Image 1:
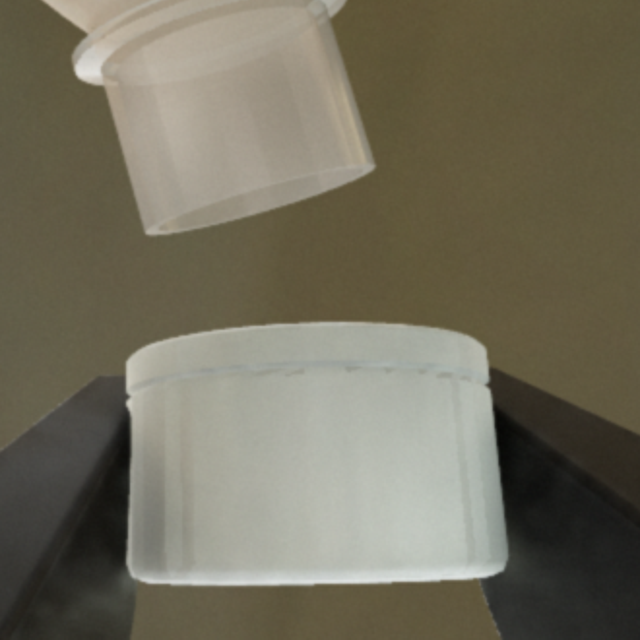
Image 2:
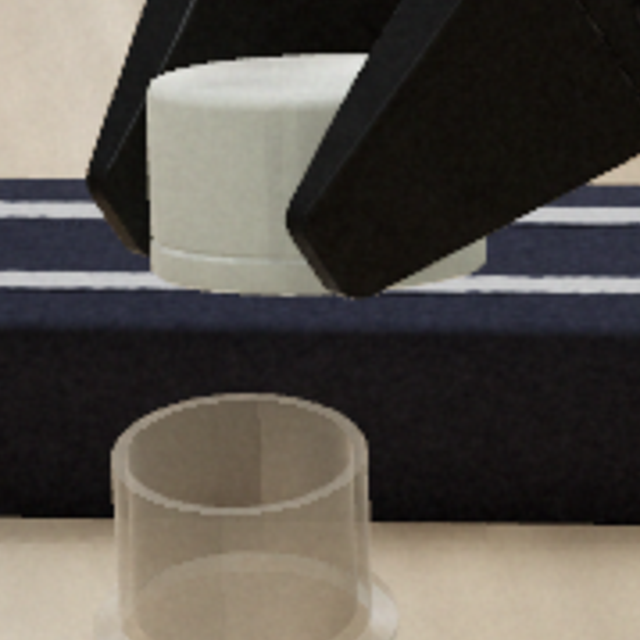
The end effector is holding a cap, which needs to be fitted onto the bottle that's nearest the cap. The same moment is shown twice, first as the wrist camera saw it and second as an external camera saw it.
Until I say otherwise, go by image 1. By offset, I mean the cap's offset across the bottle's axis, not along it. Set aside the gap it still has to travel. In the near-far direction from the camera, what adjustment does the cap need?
Move it farther from the camera.
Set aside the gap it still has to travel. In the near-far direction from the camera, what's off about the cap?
It's too near the camera.
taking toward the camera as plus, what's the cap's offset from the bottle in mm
+11 mm
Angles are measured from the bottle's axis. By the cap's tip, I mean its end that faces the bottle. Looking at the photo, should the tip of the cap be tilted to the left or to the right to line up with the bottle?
To the left.
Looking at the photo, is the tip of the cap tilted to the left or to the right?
To the right.
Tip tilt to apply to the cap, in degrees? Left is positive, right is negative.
+13°
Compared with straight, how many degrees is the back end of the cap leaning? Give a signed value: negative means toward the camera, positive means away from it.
-12°
